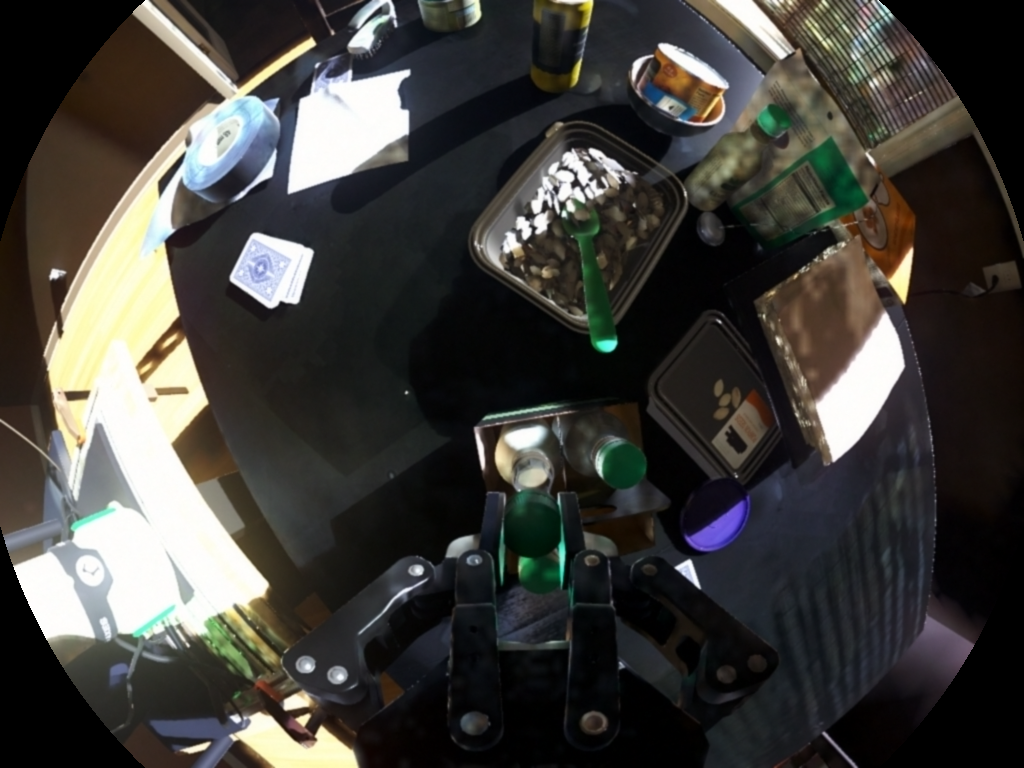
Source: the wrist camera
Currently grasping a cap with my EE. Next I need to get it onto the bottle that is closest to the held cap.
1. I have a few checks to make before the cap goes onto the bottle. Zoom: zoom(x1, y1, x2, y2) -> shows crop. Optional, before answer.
zoom(480, 440, 600, 560)
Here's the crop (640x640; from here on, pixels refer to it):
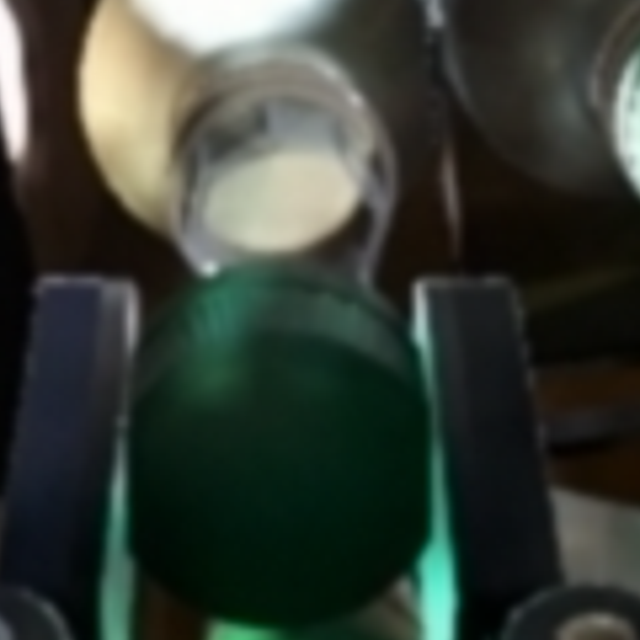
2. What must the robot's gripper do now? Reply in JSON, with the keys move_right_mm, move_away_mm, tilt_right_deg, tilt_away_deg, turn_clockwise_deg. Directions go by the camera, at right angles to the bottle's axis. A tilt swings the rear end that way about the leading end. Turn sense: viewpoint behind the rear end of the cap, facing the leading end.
{"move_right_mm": 3.1, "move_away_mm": -3.4, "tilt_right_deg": 2, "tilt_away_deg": -2, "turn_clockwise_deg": 0}
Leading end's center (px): (274, 398)
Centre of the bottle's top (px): (287, 231)
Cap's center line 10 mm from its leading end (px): (276, 450)
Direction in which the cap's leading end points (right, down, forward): [0.04, -0.06, 1.00]
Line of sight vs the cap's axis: 24°
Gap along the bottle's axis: 36 mm
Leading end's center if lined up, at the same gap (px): (307, 355)
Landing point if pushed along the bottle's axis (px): (260, 267)
